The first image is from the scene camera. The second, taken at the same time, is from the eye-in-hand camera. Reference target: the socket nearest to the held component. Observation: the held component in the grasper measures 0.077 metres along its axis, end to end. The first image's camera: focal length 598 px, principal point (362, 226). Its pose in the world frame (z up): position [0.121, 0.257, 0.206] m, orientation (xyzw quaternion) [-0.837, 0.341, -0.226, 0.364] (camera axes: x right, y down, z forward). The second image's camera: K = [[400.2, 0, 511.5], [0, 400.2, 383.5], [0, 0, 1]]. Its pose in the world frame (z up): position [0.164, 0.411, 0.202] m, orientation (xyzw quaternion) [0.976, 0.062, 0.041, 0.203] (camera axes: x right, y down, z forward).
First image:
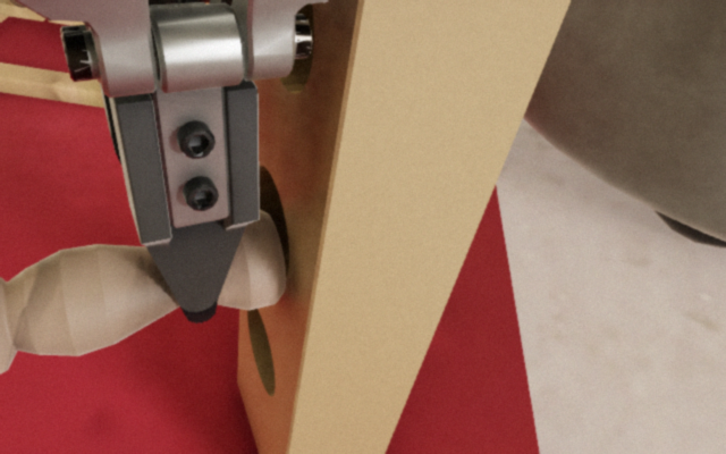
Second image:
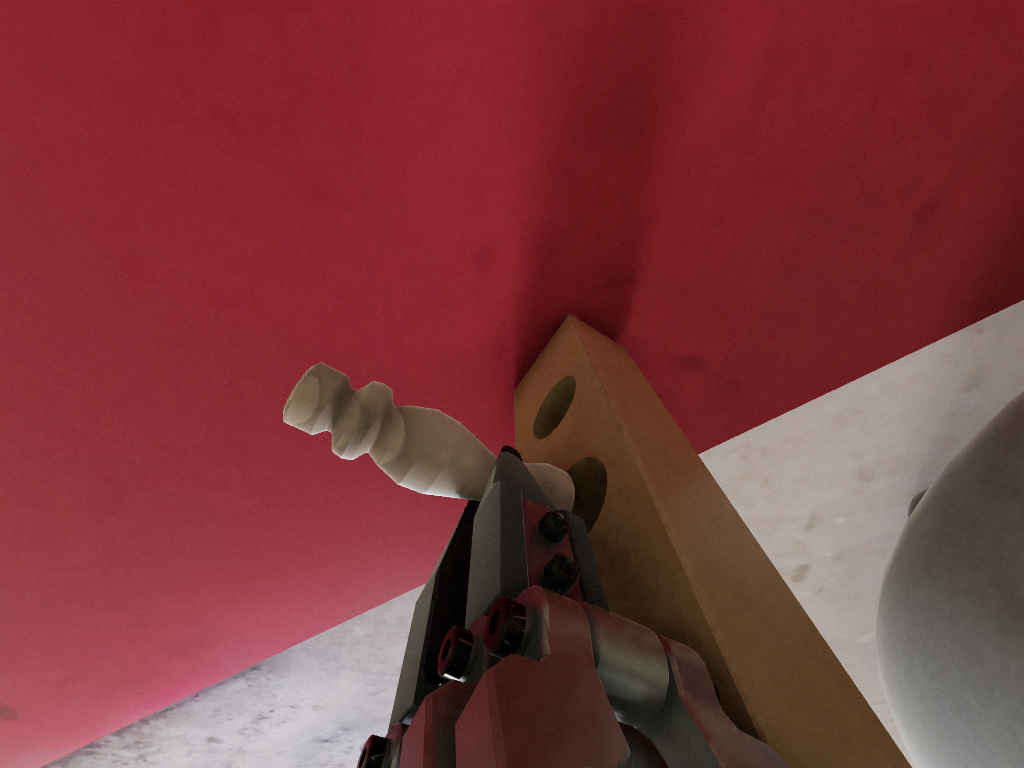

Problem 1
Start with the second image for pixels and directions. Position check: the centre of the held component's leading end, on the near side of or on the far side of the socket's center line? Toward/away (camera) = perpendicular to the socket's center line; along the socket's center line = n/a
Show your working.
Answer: The second image: leading end at (553, 510), socket at (572, 502)
The first image: leading end at (273, 253), socket at (270, 223)
Let g be the gap along the axis, d the offset away from the second image's camera, and s the offset downward in the second image
s ≈ 4.3 mm
In the second image it looks 4.1 mm out along the axis: 0.87 g + 0.5 d - 0.01 s = 4.1
In the first image it looks 7.1 mm across the axis (down is positive): 0.99 d + 0.16 s = 7.1
Solving: g = 1.0 mm, d = 6.5 mm
=> far side

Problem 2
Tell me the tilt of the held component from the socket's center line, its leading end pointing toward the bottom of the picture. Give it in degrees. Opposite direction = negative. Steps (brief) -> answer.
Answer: Leading end at (553, 510)
50 mm back along its center line: (399, 432)
If it were straight, that would be at (397, 436)
The difference has a component of 4.3 px toward the top of the picture
At about 3.93 px/mm, that's 4.3 / 3.93 = 1.1 mm
Its tail end leans asin(1.1 / 50) = 1° that way, so its leading end points toward the bottom of the picture
=> 1

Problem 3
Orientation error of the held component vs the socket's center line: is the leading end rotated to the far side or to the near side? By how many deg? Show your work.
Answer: If it were straight, the held component would be seen about 62° from end-on
It's seen about 62° from end-on
Its tail end leans 62 - 62 = 0°
=> 0°

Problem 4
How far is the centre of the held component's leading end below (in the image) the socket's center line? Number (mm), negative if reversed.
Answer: 4.3
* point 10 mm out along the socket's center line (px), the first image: (228, 230)
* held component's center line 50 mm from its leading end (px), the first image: (35, 297)
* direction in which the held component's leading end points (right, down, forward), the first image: [0.92, -0.17, 0.36]
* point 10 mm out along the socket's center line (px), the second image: (543, 488)
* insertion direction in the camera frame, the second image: [0.85, 0.47, 0.26]
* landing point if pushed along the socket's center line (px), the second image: (556, 512)
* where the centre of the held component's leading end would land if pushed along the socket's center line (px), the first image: (278, 252)

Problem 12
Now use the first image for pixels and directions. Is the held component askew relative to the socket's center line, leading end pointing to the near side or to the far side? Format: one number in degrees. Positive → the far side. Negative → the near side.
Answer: -1

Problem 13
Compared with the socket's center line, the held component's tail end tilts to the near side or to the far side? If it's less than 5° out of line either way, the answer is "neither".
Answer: neither
